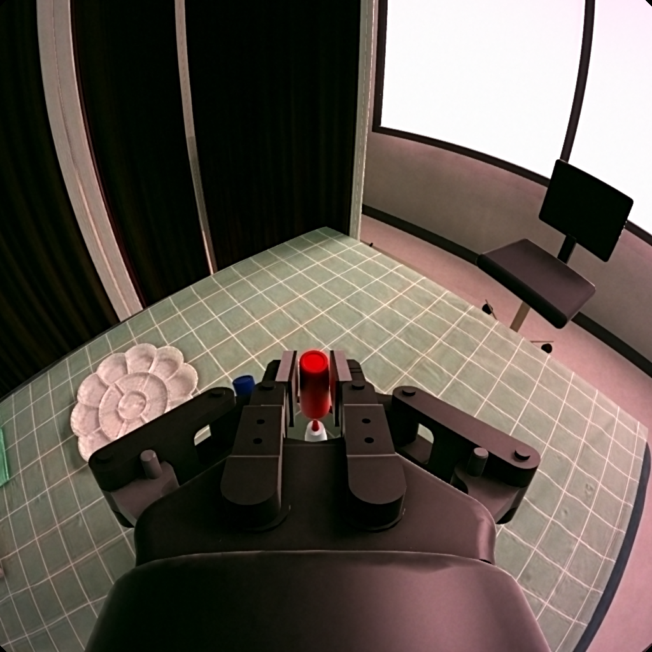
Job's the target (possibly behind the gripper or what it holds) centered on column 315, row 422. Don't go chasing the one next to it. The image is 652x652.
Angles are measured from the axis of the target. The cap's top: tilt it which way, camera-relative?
Away from the camera.
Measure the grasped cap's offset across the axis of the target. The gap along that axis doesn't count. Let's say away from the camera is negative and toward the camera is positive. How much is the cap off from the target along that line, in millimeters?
-8.2 mm
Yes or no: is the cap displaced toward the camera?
No
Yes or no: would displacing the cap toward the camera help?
Yes
